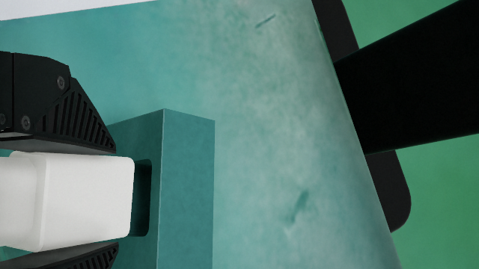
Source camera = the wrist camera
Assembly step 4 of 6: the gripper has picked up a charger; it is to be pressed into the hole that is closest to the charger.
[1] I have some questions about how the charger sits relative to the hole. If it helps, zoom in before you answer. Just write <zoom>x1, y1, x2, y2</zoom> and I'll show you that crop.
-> <zoom>0, 9, 260, 269</zoom>
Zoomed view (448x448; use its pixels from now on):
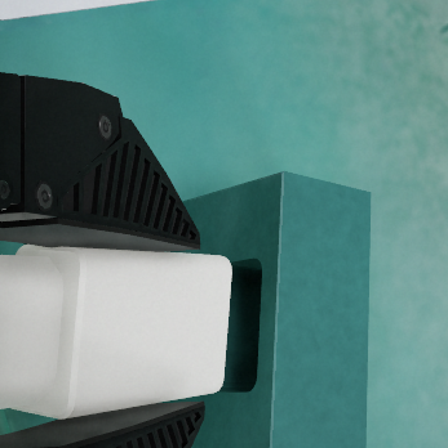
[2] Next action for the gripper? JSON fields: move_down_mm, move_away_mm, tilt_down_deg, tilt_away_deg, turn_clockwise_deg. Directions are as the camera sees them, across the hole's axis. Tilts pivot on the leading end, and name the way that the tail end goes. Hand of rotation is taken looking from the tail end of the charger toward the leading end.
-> {"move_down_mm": 0.4, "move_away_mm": 10.9, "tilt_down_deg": -5, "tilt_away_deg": 17, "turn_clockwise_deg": -8}
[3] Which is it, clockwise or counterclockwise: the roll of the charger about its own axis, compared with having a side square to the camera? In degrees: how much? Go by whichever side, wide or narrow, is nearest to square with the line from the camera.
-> 7 deg clockwise
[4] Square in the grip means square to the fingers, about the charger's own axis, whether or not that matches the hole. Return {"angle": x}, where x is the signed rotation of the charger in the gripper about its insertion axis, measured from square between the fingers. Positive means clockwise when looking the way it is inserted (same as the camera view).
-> {"angle": 8}
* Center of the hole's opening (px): (234, 325)
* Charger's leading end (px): (196, 321)
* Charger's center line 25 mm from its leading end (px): (130, 324)
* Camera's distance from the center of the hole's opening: 26.0 cm
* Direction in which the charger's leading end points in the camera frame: [0.45, 0.08, 0.89]
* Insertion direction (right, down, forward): [0.69, 0.16, 0.70]
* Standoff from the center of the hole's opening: 19.9 mm
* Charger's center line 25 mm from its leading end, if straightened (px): (114, 315)
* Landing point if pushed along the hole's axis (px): (254, 325)
